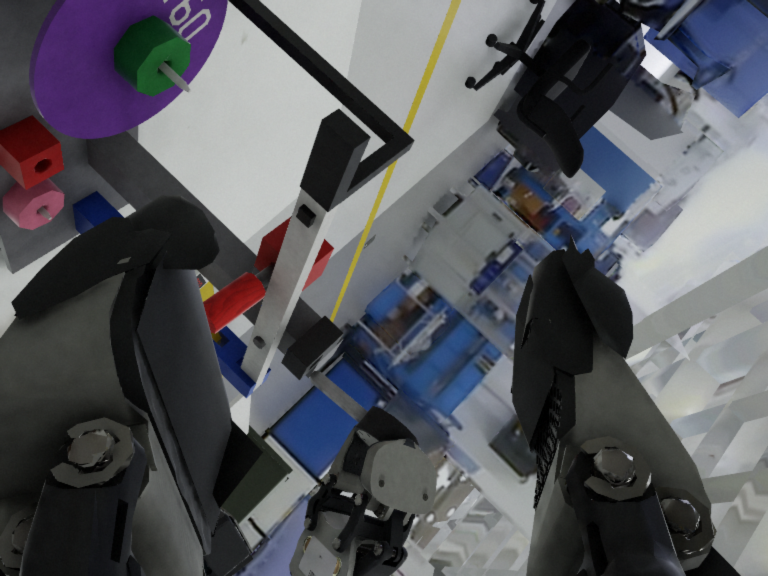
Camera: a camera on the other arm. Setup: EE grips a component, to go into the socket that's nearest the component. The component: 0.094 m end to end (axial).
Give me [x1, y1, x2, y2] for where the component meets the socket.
[280, 320, 380, 420]
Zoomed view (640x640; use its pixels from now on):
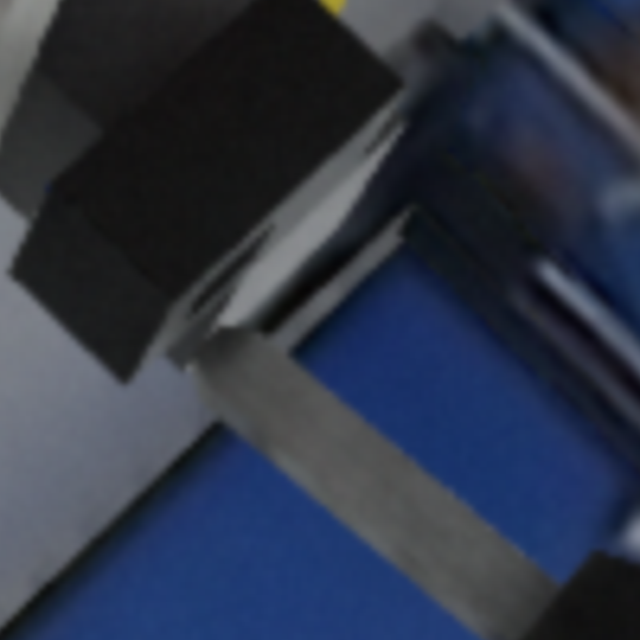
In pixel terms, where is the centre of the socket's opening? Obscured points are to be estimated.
[230, 271]
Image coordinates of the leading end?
[203, 344]
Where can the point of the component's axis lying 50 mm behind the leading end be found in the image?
[533, 622]
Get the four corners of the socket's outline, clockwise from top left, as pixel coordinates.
[206, 285], [277, 219], [253, 258], [183, 323]
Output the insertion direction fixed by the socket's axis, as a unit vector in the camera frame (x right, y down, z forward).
[-0.73, -0.68, 0.11]
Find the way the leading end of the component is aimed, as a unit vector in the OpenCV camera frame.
[-0.77, -0.63, 0.08]
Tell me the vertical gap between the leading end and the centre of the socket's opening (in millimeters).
4 mm
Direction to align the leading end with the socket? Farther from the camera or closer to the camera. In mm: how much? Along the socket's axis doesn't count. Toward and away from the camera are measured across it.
Unclear from this view: probably between 17 mm closer and 13 mm farther. I'd look again from closer, or from another side.
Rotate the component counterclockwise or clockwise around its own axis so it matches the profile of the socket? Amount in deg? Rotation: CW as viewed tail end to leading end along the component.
Can't tell exactly from this view: probably between 44° clockwise and 6° clockwise. A closer look or another angle would help.
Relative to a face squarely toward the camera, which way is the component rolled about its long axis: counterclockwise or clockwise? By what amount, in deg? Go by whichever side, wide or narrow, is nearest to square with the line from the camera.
Unclear from this view: somewhere between 40° clockwise and 1° clockwise. A closer look or another angle would help.
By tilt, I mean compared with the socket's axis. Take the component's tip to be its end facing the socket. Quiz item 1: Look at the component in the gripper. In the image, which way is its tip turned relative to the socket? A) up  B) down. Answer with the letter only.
B
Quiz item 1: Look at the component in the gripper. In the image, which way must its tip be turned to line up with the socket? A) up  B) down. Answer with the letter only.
A
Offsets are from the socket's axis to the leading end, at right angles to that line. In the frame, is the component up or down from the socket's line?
It's down from the line in the frame.
